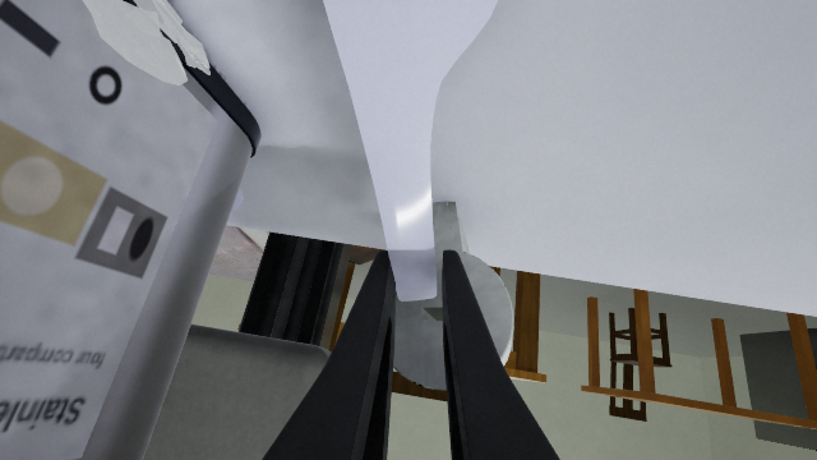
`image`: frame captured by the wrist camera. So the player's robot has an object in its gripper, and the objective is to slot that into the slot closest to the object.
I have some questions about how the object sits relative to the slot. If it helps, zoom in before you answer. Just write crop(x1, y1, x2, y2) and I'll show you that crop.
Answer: crop(350, 210, 510, 370)
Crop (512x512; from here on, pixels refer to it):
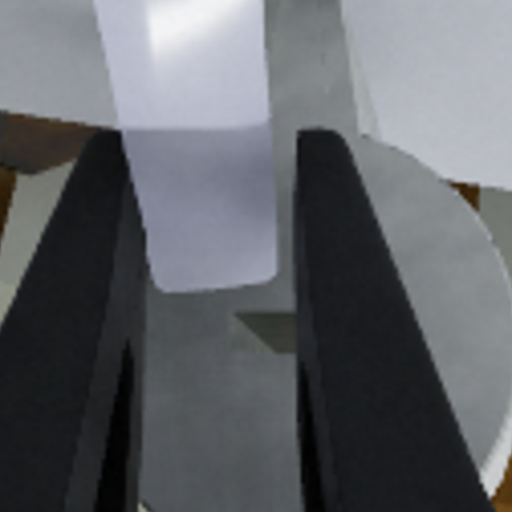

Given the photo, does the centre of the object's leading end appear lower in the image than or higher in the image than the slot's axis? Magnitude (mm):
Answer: 2 mm higher

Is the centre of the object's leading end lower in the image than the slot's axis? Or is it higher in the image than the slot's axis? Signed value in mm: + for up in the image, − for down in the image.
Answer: 2

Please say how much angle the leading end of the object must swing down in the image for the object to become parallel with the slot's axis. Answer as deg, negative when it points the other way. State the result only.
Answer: -4

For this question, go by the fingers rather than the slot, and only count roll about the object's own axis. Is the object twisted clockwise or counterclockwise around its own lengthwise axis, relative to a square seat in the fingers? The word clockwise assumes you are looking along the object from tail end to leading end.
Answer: counterclockwise

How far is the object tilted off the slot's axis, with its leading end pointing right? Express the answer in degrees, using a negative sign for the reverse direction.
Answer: -12

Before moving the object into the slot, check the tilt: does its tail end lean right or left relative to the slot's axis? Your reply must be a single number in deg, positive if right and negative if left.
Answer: 12

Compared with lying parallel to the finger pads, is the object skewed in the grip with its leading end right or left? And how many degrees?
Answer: 1 degree left

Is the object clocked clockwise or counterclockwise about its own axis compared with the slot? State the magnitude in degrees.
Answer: 9 degrees counterclockwise

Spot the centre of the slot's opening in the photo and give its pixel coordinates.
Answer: (290, 332)

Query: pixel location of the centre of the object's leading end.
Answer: (215, 281)

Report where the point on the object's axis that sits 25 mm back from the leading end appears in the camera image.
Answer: (211, 192)

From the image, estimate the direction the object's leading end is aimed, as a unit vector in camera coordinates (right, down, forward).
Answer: [0.04, 0.46, 0.89]

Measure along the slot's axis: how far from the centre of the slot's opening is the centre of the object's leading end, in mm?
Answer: Unclear from nearly end-on: about 15 to 30 mm. A side view would help.

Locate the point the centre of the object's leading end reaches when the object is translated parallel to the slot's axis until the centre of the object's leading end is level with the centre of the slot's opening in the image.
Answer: (249, 314)
